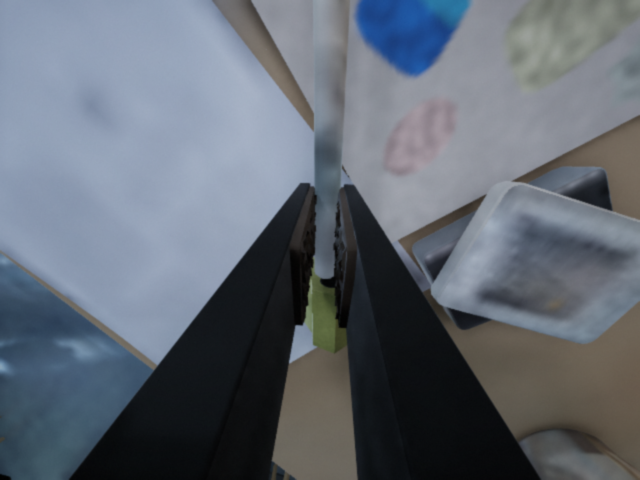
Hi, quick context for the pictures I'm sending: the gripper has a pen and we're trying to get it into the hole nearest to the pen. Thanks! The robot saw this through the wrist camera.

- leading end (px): [325, 275]
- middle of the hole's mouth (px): [332, 280]
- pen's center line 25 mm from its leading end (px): [326, 224]
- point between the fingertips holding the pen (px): [325, 215]
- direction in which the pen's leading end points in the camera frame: [-0.01, 0.92, 0.39]
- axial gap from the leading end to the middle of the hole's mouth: 2.8 mm
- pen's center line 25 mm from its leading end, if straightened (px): [326, 223]
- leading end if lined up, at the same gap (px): [332, 275]
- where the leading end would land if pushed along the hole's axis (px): [325, 280]
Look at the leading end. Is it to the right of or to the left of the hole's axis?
left
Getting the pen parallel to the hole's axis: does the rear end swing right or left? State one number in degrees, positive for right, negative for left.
-0.5
